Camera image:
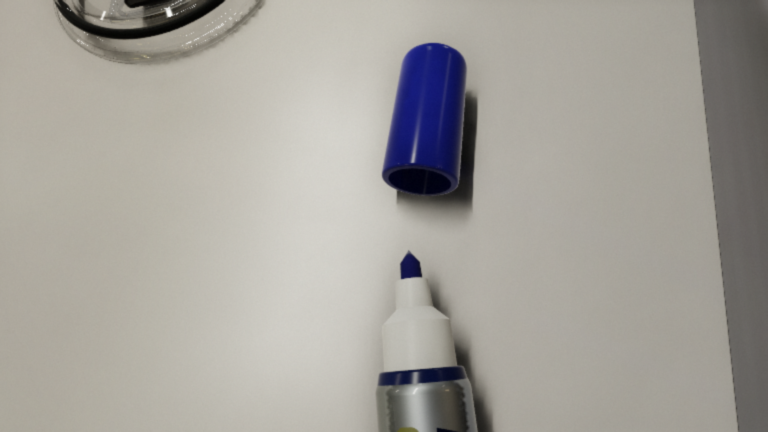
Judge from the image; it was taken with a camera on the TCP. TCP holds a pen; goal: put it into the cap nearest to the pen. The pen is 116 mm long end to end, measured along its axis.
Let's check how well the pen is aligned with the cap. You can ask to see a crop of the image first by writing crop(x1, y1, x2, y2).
crop(250, 80, 580, 410)
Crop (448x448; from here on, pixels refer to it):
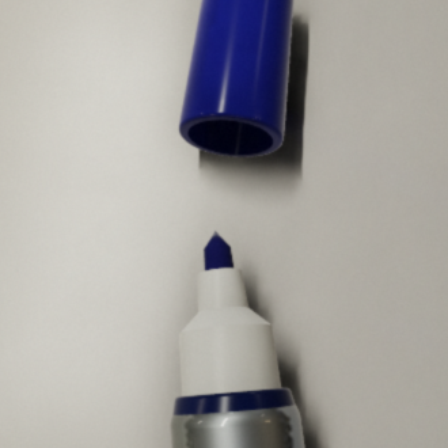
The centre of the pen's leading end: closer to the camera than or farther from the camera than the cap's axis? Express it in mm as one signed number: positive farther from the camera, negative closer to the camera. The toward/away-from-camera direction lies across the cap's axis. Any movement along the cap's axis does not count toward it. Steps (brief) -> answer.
Leading end at (215, 230), cap at (230, 138)
Gap along the axis ≈ 18.2 mm
Pushed straight in, it lands at (228, 129)
Its miss has a component of 8.7 px closer to the camera
Scale that way ≈ 2.25 px/mm
Offset = 8.7 / 2.25 = 3.9 mm
Answer: -3.9
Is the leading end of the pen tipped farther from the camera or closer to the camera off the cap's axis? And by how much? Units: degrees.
farther, 2°
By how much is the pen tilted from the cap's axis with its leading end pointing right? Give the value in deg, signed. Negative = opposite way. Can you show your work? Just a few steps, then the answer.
Leading end at (215, 230)
20 mm back along its center line: (228, 357)
If it were straight, that would be at (199, 356)
The difference has a component of 28.9 px right
At about 6.57 px/mm, that's 28.9 / 6.57 = 4.4 mm
Its rear end leans asin(4.4 / 20) = 13° that way, so its leading end points left
Answer: -13
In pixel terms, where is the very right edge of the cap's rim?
(273, 143)
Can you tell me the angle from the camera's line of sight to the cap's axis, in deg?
67°
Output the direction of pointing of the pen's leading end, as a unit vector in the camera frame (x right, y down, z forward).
[-0.08, -0.94, 0.35]
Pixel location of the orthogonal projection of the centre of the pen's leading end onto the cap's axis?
(217, 236)
